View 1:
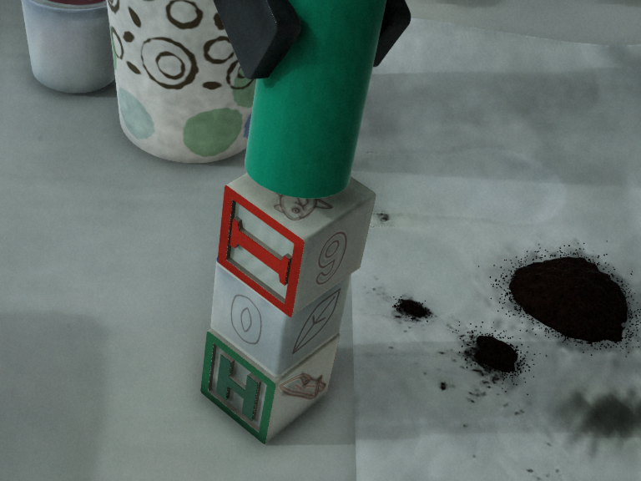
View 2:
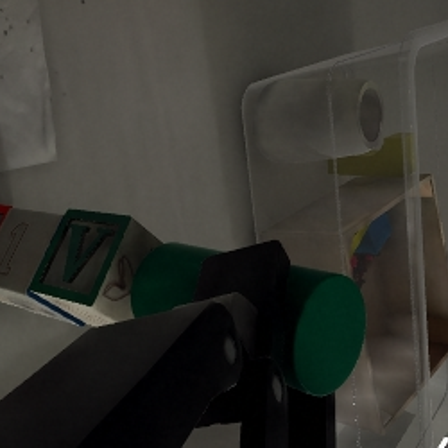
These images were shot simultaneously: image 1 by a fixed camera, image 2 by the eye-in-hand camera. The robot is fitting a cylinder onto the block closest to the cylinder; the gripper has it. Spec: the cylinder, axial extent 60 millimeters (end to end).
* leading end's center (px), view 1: [297, 171]
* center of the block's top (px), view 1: [301, 188]
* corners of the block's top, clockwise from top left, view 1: [223, 183], [298, 141], [377, 193], [304, 240]
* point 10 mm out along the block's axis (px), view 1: [305, 160]
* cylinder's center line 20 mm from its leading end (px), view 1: [307, 104]
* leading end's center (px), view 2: [167, 288]
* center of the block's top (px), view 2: [141, 280]
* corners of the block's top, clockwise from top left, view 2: [132, 215], [183, 258], [149, 343], [91, 307]
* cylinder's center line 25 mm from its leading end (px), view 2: [224, 306]
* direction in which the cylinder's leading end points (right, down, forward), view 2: [-0.64, -0.04, 0.76]
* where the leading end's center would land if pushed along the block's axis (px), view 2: [147, 284]
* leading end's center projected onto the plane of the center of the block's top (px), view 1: [293, 194]
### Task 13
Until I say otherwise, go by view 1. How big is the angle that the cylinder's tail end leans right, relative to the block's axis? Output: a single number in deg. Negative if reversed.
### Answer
0
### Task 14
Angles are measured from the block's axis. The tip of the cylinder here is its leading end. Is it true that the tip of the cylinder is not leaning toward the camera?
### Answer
No
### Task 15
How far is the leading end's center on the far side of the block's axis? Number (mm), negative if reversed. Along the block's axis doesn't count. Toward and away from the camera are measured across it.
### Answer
-3
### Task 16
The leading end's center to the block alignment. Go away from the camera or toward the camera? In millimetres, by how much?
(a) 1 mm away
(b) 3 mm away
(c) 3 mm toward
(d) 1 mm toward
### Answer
b
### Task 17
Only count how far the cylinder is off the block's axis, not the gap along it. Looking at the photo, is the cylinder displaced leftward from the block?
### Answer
Yes
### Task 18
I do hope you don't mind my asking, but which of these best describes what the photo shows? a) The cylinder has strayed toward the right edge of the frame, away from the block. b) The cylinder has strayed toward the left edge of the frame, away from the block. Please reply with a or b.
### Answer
b
